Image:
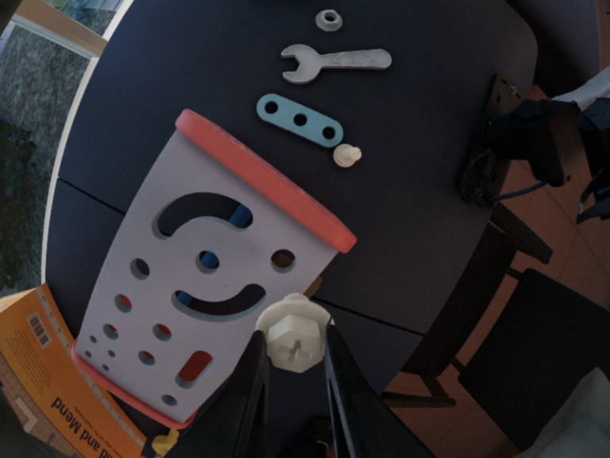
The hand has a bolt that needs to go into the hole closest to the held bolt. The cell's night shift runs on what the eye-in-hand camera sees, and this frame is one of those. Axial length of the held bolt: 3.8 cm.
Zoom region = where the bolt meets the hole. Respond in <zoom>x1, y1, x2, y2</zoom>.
<zoom>240, 210, 410, 380</zoom>
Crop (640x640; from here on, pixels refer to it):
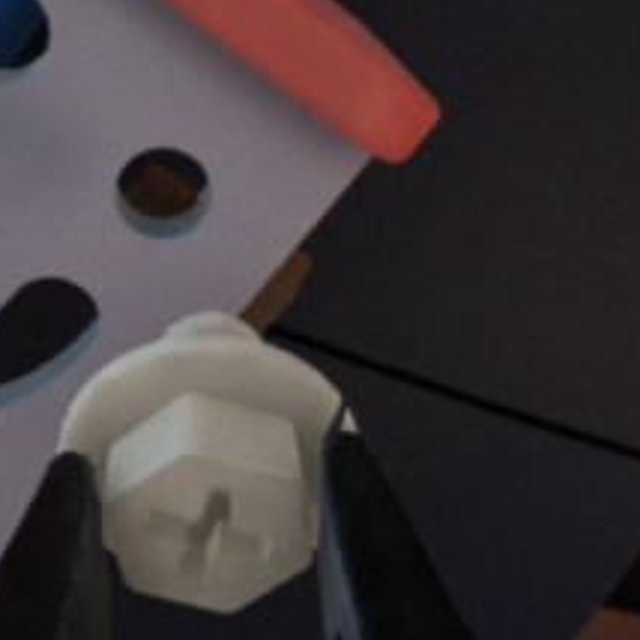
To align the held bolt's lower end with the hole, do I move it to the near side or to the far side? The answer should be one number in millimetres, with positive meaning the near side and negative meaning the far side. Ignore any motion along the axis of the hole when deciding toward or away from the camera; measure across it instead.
10
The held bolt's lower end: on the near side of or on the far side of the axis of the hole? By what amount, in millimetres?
far side, 10 mm
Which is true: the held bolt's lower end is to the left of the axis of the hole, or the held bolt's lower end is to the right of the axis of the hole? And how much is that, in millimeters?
right, 5 mm
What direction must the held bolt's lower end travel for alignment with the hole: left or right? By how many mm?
left, 5 mm
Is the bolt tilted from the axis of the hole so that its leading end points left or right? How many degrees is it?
right, 3°
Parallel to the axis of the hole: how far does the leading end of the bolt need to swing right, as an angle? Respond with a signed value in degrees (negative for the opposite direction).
-3
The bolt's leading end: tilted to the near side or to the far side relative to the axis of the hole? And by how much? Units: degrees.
near side, 1°
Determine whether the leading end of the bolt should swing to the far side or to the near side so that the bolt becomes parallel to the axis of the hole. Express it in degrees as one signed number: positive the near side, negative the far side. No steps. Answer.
-1
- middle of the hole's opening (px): [162, 194]
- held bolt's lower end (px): [208, 351]
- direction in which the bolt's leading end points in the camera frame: [-0.02, -0.25, 0.97]
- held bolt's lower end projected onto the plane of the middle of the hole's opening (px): [198, 248]
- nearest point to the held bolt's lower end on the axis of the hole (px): [164, 286]
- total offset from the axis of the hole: 11 mm
